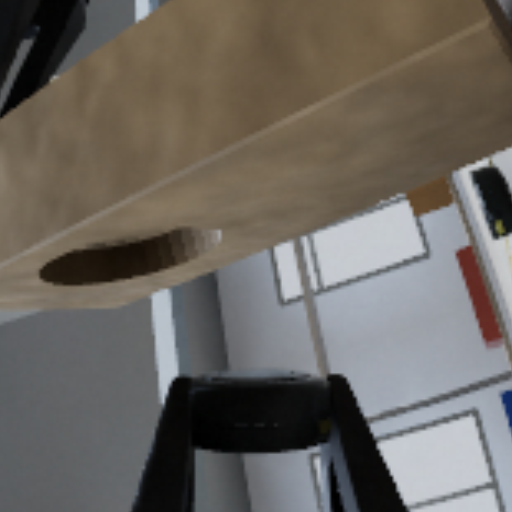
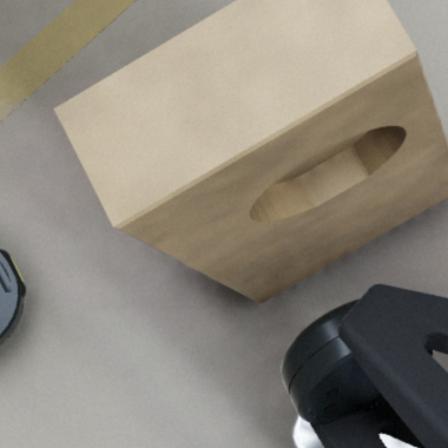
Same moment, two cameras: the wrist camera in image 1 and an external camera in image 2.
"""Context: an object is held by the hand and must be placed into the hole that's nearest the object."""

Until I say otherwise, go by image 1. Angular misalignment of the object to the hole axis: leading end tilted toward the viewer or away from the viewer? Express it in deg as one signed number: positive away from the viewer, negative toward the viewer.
-8
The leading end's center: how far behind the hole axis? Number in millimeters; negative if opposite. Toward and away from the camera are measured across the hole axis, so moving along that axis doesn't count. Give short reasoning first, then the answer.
Image 1: leading end at (255, 372), hole at (131, 258)
Image 2: leading end at (338, 330), hole at (328, 175)
Let g be the gap along the axis, d the offset away from image 1's camera, and s the offset to the right in image 1
s ≈ 17.1 mm
In image 1 it looks 25.9 mm out along the axis: 0.97 g + 0.23 d - 0.02 s = 25.9
In image 2 it looks -13.4 mm across the axis (right is positive): -0.82 d - 0.57 s = -13.4
Solving: g = 26.0 mm, d = 4.5 mm
So: 4.5
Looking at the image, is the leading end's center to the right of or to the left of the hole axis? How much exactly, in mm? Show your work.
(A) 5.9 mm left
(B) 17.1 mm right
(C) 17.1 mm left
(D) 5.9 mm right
Leading end at (255, 372), hole at (131, 258)
Gap along the axis ≈ 25.8 mm
Pushed straight in, it lands at (220, 243)
Its miss has a component of 90.0 px to the right
Scale that way ≈ 5.27 px/mm
Offset = 90.0 / 5.27 = 17.1 mm
So: B
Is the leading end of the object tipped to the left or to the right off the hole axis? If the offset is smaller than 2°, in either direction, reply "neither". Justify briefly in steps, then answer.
Leading end at (255, 372)
10 mm back along its center line: (256, 424)
If it were straight, that would be at (270, 422)
The difference has a component of 12.8 px to the left
At about 5.38 px/mm, that's 12.8 / 5.38 = 2.4 mm
Its rear end leans asin(2.4 / 10) = 14° that way, so its leading end points to the right
So: Right
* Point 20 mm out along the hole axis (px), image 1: (156, 363)
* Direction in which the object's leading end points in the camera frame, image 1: [-0.02, -0.97, 0.22]
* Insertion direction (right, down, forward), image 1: [-0.27, -0.91, 0.32]
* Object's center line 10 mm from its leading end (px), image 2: (361, 371)
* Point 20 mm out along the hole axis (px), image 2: (378, 263)
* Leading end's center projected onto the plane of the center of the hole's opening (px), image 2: (279, 220)
